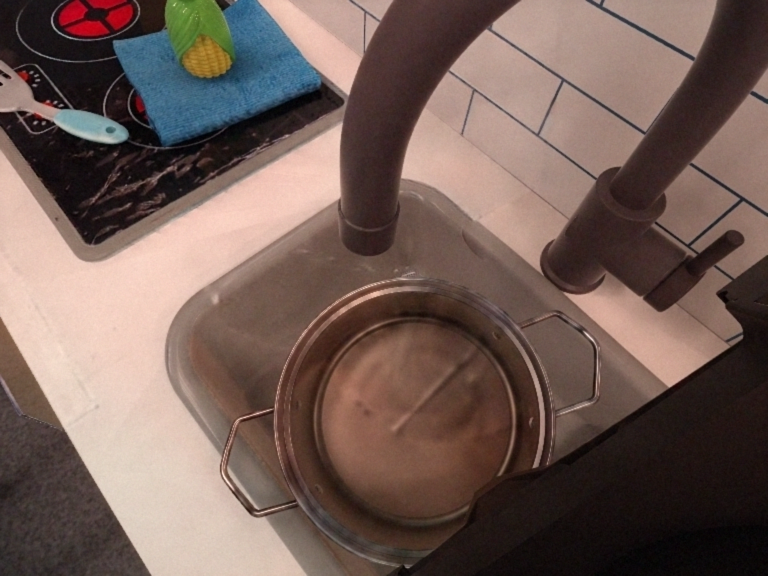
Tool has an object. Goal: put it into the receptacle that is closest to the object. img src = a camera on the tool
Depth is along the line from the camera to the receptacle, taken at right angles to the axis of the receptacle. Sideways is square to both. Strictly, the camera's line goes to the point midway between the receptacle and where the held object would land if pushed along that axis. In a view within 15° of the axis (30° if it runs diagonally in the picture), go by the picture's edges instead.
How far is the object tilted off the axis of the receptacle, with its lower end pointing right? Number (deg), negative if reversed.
3
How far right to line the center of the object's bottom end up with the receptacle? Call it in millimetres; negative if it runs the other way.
4.5
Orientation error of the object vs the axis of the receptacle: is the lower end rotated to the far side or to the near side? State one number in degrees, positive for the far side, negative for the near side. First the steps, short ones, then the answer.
Lower end at (414, 414)
30 mm back along its center line: (410, 409)
If it were straight, that would be at (423, 395)
The difference has a component of 17.9 px to the near side
At about 2.72 px/mm, that's 17.9 / 2.72 = 6.6 mm
Its top leans asin(6.6 / 30) = 13° that way, so its lower end points to the far side
=> 13
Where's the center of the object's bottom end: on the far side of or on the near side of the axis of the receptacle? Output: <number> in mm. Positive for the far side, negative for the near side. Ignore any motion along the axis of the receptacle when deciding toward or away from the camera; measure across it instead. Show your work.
Lower end at (414, 414), receptacle at (438, 392)
Gap along the axis ≈ 22.2 mm
Pushed straight in, it lands at (408, 425)
Its miss has a component of 44.3 px to the near side
Scale that way ≈ 2.08 px/mm
Offset = 44.3 / 2.08 = 21.3 mm
=> -21.3
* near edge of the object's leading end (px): (361, 510)
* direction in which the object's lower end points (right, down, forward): [0.11, 0.32, 0.94]
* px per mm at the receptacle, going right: 2.1
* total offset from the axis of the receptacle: 21.8 mm
